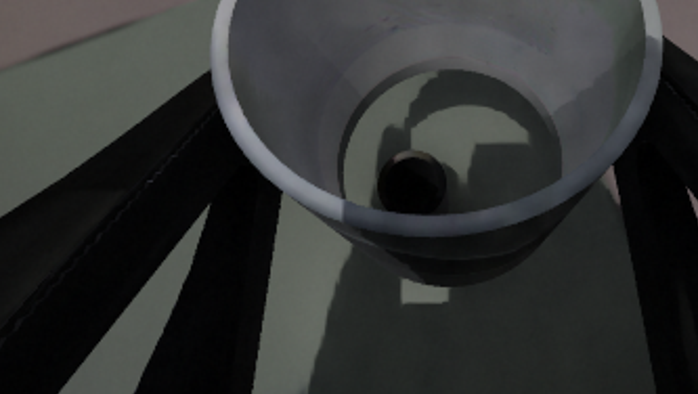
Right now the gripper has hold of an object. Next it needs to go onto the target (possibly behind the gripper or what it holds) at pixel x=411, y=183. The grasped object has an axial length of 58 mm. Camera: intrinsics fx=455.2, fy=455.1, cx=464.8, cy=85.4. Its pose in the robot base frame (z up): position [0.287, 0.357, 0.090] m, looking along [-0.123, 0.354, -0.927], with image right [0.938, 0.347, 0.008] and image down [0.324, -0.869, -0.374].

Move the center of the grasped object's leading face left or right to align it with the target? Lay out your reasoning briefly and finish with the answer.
Leading end at (450, 161), target at (411, 183)
Gap along the axis ≈ 13.6 mm
Pushed straight on, it lands at (452, 173)
Its miss has a component of 40.1 px right
Scale that way ≈ 3.83 px/mm
Offset = 40.1 / 3.83 = 10.5 mm
=> Left
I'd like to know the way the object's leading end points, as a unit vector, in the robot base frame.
[0.04, -0.10, -0.99]
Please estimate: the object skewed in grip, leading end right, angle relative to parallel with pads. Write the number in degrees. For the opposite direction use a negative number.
0
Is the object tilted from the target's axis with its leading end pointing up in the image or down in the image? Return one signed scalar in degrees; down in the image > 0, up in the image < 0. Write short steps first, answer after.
Leading end at (450, 161)
50 mm back along its center line: (441, 44)
If it were straight, that would be at (442, 79)
The difference has a component of 36.0 px up in the image
At about 6.71 px/mm, that's 36.0 / 6.71 = 5.4 mm
Its top leans asin(5.4 / 50) = 6° that way, so its leading end points down in the image
=> +6
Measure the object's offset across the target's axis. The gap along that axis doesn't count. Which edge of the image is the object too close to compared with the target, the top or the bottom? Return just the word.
top
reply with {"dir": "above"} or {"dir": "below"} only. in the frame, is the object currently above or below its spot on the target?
{"dir": "above"}
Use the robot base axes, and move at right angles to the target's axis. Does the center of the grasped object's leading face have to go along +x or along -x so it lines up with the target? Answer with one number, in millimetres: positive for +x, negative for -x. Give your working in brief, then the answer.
Move right ≈ -10.5 mm, along [0.94, 0.35, 0.00]
Move down in the image ≈ 2.6 mm, along [0.35, -0.94, 0.00]
x: -10.5 × 0.94 + 2.6 × 0.35 = -9.0 mm
=> -9.0
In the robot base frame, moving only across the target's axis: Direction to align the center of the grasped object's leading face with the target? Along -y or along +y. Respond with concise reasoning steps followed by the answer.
Move right ≈ -10.5 mm, along [0.94, 0.35, 0.00]
Move down in the image ≈ 2.6 mm, along [0.35, -0.94, 0.00]
y: -10.5 × 0.35 + 2.6 × -0.94 = -6.1 mm
=> -y
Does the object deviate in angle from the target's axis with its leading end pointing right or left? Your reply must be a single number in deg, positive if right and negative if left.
0
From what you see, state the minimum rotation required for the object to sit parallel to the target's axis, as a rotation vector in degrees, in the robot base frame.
[6, 3, 0]
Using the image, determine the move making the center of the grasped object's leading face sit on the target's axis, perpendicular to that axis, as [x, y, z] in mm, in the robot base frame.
[-8.9, -6.1, 0.0]
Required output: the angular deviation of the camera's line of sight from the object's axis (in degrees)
19
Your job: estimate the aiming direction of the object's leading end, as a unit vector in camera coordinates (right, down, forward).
[0.00, 0.47, 0.88]
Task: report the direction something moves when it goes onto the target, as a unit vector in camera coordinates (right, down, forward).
[-0.01, 0.37, 0.93]
